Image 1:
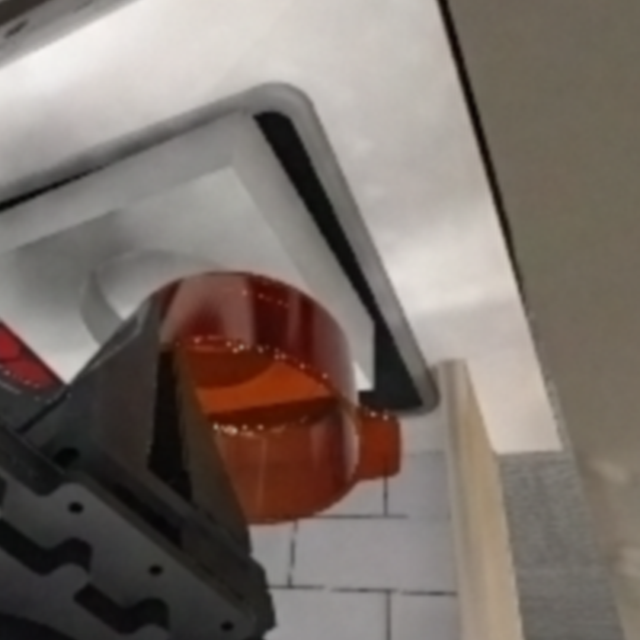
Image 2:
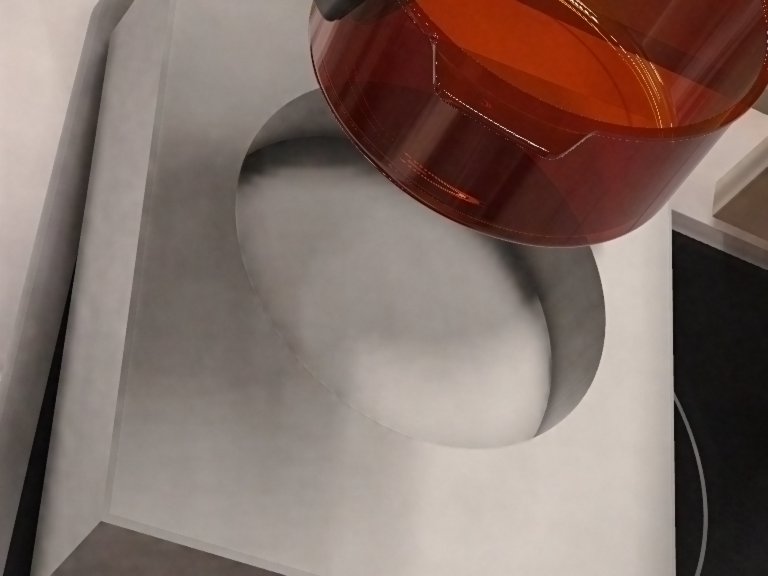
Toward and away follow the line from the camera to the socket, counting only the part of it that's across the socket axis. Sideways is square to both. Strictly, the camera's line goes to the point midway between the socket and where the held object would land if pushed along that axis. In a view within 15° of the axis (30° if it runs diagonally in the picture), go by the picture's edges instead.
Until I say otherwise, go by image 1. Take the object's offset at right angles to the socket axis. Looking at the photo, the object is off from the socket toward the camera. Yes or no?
Yes
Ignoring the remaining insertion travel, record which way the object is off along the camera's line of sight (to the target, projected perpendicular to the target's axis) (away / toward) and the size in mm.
Toward, 16 mm
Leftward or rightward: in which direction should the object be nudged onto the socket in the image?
Leftward
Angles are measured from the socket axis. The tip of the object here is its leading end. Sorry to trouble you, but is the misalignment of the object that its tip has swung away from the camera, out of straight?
Yes
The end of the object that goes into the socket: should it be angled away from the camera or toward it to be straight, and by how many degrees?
Toward the camera, 8°
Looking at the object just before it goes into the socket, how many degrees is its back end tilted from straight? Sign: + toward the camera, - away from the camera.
+8°
